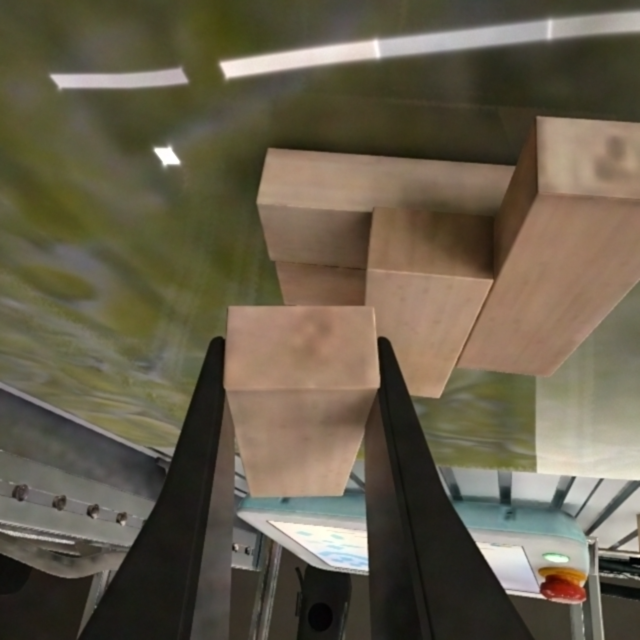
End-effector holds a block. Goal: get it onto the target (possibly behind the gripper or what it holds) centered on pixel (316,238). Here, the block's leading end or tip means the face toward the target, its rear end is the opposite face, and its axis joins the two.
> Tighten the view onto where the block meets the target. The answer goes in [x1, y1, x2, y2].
[70, 80, 430, 440]
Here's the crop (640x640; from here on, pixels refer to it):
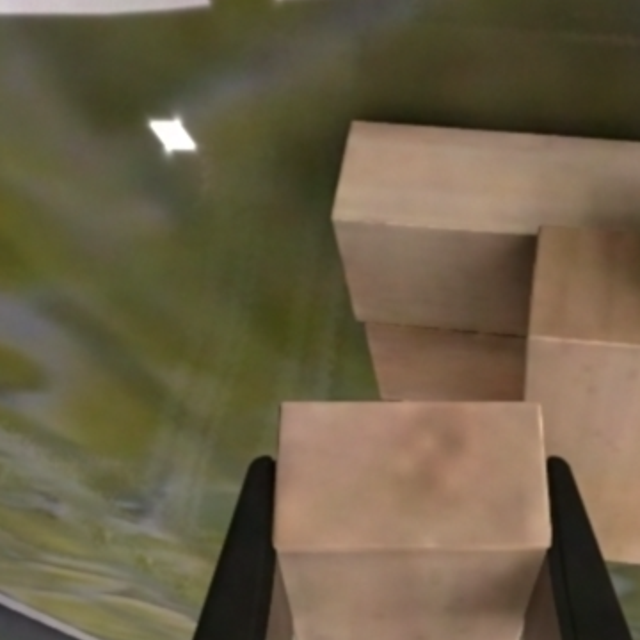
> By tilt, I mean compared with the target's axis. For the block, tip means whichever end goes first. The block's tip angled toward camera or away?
away
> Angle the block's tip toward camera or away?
toward
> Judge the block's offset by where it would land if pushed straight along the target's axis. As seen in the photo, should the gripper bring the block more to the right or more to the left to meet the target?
It should bring it more to the left.
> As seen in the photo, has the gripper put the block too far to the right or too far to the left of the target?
It has put it too far to the right.
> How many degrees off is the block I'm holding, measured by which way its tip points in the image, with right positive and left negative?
-8°
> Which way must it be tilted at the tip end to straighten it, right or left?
right
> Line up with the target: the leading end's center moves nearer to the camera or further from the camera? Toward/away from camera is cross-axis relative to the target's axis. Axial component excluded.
Nearer
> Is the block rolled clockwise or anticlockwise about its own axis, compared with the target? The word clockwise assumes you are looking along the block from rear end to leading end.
Clockwise
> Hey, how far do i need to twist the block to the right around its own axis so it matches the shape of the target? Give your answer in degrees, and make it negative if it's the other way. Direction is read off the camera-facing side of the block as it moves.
-4
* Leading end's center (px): (405, 552)
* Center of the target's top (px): (438, 282)
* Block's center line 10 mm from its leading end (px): (406, 631)
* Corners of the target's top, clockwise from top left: (327, 215), (541, 234), (533, 339), (351, 322)
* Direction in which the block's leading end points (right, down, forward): [-0.03, -0.88, 0.48]
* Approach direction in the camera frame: [0.13, -0.90, 0.41]
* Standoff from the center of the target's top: 3.28 cm
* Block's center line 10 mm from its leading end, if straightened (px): (393, 632)
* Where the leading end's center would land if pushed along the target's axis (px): (439, 321)
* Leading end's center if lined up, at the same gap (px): (400, 525)
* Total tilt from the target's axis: 10°
